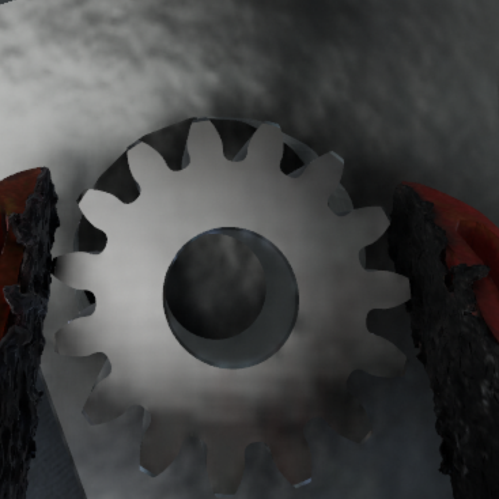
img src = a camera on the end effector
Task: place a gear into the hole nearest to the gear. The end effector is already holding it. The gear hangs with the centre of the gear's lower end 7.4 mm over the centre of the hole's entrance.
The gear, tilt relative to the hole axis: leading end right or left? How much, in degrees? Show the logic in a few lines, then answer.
Leading end at (214, 285)
20 mm back along its center line: (226, 293)
If it were straight, that would be at (236, 319)
The difference has a component of 9.1 px left
At about 8.15 px/mm, that's 9.1 / 8.15 = 1.1 mm
Its tail end leans asin(1.1 / 20) = 3° that way, so its leading end points right
So: Right, 3°
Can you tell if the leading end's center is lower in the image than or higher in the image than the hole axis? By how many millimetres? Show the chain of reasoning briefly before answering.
Leading end at (214, 285), hole at (219, 263)
Gap along the axis ≈ 7.4 mm
Pushed straight in, it lands at (208, 275)
Its miss has a component of 12.8 px down in the image
Scale that way ≈ 6.43 px/mm
Offset = 12.8 / 6.43 = 2.0 mm
So: Lower, 2.0 mm
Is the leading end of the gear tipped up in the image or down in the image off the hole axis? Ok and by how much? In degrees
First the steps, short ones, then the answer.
Leading end at (214, 285)
20 mm back along its center line: (226, 293)
If it were straight, that would be at (236, 319)
The difference has a component of 25.4 px up in the image
At about 8.39 px/mm, that's 25.4 / 8.39 = 3.0 mm
Its tail end leans asin(3.0 / 20) = 9° that way, so its leading end points down in the image
So: Down, 9°
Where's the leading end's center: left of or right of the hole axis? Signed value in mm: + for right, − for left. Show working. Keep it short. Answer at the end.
Leading end at (214, 285), hole at (219, 263)
Gap along the axis ≈ 7.4 mm
Pushed straight in, it lands at (208, 275)
Its miss has a component of 11.1 px left
Scale that way ≈ 6.28 px/mm
Offset = 11.1 / 6.28 = 1.8 mm
So: -1.8
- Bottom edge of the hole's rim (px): (221, 416)
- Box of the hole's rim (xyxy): [73, 116, 365, 414]
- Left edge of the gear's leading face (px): (72, 286)
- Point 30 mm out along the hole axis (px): (254, 307)
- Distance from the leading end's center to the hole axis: 2.7 mm
